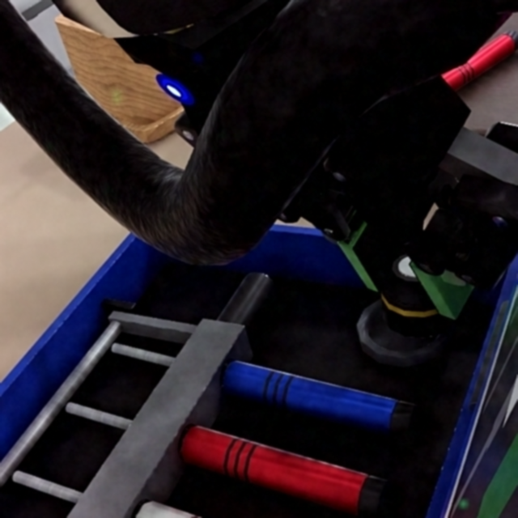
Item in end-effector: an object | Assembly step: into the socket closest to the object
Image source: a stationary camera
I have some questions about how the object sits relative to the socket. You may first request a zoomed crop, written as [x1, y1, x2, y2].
[318, 240, 518, 440]
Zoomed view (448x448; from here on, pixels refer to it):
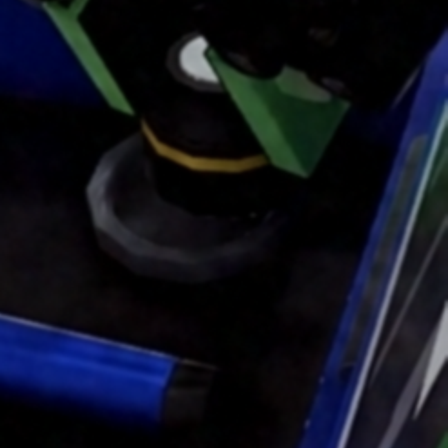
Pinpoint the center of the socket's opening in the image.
(192, 185)
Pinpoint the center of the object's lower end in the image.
(226, 170)
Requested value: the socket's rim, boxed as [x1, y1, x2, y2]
[106, 128, 279, 247]
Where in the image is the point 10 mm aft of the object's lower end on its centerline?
(225, 126)
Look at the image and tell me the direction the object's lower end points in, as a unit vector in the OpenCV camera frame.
[0.13, 0.83, 0.55]
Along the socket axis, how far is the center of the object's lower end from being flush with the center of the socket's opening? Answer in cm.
0.54 cm
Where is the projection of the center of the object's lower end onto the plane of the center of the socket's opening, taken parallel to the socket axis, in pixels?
(229, 192)
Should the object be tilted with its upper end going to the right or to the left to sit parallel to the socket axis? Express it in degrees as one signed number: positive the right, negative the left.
-4
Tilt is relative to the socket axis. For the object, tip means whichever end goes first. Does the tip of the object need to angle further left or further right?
Further right
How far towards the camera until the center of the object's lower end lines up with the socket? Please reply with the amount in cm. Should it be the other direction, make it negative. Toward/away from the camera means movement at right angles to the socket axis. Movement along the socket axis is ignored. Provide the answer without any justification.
-0.28
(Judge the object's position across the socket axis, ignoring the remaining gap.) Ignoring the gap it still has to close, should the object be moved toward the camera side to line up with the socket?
No
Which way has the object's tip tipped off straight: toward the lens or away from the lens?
Toward the lens, by 4°.
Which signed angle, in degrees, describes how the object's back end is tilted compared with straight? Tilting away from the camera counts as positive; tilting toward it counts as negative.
+4°
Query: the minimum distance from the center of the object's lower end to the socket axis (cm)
0.70
